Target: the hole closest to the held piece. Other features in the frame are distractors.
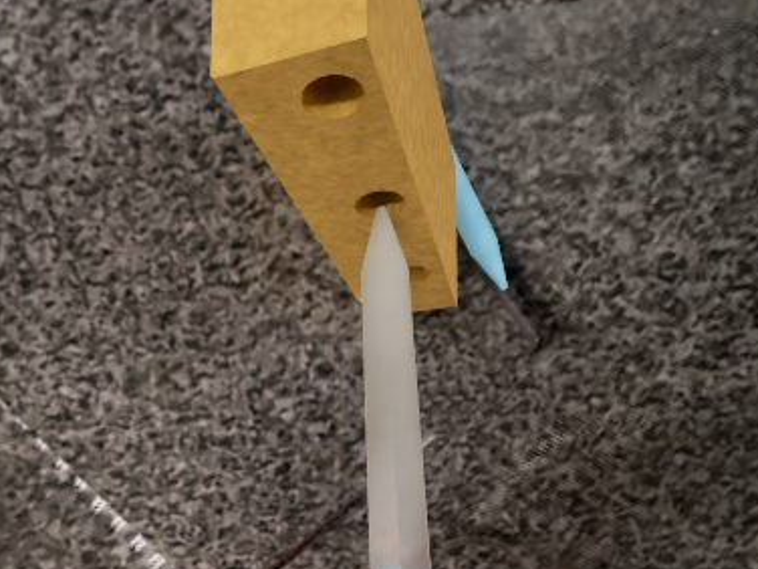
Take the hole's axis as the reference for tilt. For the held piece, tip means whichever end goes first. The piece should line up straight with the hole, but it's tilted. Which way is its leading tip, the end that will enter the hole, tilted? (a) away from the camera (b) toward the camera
a

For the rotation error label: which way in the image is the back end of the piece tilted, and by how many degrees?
Right, 2°

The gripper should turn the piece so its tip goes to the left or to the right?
So the tip goes to the right.

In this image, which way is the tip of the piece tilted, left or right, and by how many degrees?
Left, 2 degrees
